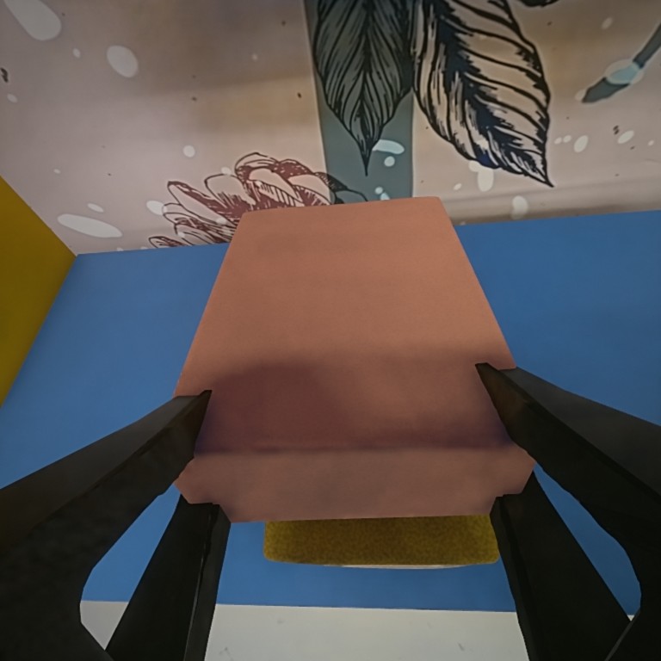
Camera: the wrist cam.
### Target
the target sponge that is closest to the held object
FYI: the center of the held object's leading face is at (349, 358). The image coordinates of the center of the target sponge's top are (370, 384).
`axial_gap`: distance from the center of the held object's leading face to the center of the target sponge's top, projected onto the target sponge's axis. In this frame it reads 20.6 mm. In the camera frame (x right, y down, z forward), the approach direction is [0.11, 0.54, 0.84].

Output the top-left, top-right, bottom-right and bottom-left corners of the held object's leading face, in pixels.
(262, 277), (432, 263), (515, 516), (204, 527)
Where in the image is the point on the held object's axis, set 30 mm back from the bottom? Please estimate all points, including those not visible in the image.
(341, 280)
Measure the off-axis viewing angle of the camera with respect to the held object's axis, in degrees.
44°
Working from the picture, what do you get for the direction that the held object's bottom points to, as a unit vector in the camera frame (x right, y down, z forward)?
[0.11, 0.73, 0.67]
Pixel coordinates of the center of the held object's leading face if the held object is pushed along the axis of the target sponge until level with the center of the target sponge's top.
(353, 386)
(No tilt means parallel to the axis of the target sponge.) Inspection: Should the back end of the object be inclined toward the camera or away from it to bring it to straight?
The back end should be inclined 15° toward the camera.
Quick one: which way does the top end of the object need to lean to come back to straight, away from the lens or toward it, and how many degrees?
Toward the lens, 15°
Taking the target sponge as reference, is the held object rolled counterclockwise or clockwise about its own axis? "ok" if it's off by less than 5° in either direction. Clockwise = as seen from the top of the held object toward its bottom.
ok
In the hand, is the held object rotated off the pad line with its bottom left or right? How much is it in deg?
0°
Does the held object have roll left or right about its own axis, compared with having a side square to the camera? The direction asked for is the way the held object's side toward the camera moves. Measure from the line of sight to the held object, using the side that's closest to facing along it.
left
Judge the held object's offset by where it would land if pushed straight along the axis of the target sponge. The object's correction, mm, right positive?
6 mm
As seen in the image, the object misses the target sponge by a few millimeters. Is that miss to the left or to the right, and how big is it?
To the left, 6 mm
